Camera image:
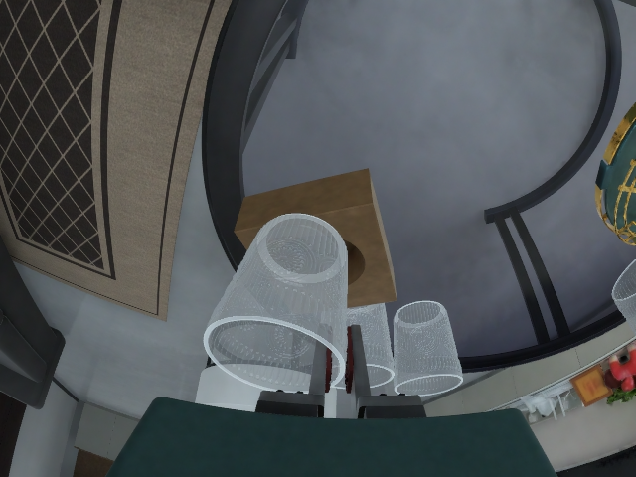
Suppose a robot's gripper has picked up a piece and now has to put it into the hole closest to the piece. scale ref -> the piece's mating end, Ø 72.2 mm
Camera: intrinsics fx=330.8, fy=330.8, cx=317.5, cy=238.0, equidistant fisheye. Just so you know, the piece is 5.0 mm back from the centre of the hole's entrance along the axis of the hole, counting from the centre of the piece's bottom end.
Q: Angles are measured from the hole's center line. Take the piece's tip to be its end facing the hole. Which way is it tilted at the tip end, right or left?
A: right

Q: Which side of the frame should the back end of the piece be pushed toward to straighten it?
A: Right

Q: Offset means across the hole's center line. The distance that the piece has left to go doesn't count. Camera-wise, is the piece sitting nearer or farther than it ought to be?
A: nearer

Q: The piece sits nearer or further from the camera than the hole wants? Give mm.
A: Nearer, 25.9 mm.

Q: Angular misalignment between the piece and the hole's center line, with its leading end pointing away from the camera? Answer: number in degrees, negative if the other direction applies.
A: 8

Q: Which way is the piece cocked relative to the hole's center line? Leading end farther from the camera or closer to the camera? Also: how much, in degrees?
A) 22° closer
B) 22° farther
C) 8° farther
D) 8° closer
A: C
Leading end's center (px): [301, 248]
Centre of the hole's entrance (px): [320, 265]
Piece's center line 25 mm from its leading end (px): [295, 271]
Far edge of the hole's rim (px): [317, 290]
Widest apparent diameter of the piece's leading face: 86 px
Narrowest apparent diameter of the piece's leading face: 65 px
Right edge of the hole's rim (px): [364, 268]
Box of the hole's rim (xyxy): [275, 235, 365, 290]
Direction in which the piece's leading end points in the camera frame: [0.13, -0.62, 0.78]
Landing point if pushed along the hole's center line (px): [302, 243]
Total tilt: 10°
